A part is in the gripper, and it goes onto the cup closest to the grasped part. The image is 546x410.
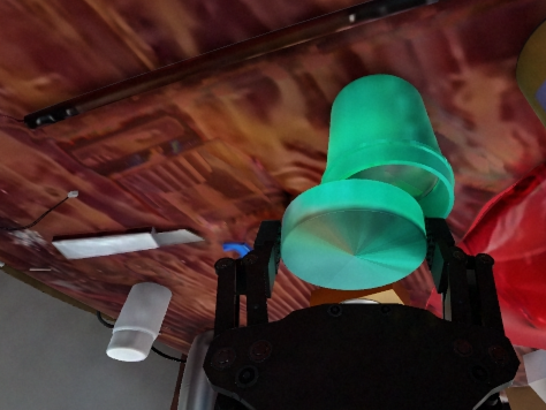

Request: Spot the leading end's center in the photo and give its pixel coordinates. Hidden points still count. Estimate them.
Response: (353, 226)
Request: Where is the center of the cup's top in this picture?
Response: (389, 206)
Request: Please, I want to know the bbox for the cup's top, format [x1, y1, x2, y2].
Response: [325, 160, 454, 243]
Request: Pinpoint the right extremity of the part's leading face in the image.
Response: (423, 221)
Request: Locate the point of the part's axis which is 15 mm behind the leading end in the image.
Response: (354, 255)
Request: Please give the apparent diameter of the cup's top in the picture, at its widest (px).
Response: 130 px
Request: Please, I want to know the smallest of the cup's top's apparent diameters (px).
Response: 82 px
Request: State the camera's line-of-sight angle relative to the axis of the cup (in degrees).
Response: 52 degrees
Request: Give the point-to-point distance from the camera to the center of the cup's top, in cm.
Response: 16.9 cm
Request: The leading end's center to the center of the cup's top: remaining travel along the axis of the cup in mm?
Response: 4 mm
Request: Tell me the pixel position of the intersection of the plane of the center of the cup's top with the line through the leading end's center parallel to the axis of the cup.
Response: (353, 220)
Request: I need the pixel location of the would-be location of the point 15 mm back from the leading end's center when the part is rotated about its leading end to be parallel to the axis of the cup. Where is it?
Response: (354, 255)
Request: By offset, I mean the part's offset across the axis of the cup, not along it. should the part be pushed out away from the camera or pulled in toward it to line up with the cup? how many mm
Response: pulled in toward the camera, 8 mm
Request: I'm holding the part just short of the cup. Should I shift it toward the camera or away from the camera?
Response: I should shift it toward the camera.
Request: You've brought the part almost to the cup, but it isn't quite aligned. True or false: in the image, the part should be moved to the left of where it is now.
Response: False
